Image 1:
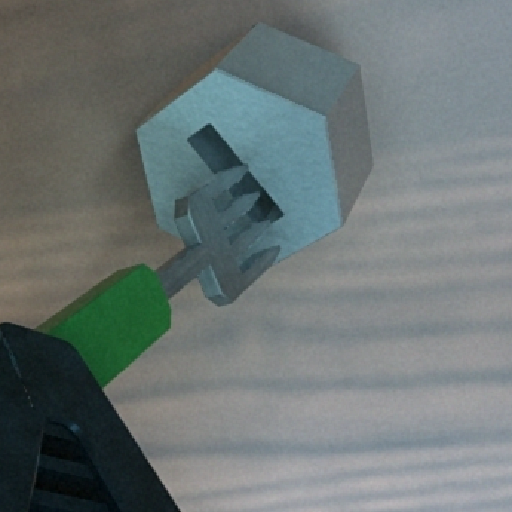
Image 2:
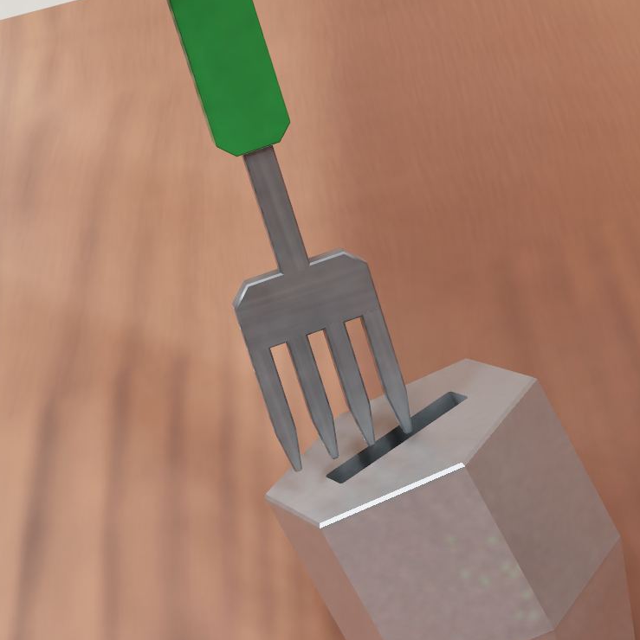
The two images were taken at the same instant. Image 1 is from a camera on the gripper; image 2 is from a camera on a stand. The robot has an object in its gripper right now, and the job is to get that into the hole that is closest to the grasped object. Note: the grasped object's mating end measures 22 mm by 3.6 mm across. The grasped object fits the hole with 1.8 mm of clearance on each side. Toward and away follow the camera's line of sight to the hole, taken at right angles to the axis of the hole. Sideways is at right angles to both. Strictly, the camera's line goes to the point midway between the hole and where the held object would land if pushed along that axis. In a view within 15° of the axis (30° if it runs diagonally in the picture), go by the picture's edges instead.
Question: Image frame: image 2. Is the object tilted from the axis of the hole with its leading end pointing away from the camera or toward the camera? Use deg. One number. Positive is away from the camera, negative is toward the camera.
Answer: 1
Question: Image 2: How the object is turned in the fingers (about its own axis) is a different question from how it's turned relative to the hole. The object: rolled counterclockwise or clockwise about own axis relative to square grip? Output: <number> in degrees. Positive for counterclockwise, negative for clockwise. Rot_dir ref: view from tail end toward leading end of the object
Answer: -20
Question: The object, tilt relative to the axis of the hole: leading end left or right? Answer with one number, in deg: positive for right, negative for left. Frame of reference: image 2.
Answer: -11
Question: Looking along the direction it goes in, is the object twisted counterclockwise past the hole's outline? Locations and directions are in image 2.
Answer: No.
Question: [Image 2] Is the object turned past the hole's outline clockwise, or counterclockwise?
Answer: clockwise
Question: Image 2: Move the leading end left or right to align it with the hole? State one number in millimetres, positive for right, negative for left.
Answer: 7
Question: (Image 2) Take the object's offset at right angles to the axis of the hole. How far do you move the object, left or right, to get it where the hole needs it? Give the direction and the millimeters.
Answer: 7 mm right
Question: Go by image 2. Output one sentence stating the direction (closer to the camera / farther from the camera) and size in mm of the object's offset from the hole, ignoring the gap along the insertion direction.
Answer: The object is 3 mm closer to the camera.
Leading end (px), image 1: (257, 208)
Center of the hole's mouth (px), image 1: (235, 177)
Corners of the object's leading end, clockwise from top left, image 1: (232, 167), (247, 162), (282, 250), (267, 254)
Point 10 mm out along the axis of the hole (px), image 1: (220, 197)
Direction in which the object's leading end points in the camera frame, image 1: [0.49, -0.26, 0.83]
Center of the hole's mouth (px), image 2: (396, 436)
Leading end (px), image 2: (352, 449)
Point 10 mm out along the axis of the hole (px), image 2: (368, 385)
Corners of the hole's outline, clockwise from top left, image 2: (324, 476), (449, 390), (469, 397), (341, 484)
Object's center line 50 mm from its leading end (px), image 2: (259, 158)
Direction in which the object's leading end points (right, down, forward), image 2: [0.30, 0.92, 0.24]
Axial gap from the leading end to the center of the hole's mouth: 3 mm
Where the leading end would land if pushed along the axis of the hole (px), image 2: (360, 464)
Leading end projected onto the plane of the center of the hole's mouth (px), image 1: (261, 202)
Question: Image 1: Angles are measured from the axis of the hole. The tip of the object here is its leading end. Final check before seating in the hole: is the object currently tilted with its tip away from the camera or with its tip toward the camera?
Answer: It is tilted with its tip 7° away from the camera.
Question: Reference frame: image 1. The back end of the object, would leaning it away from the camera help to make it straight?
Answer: Yes
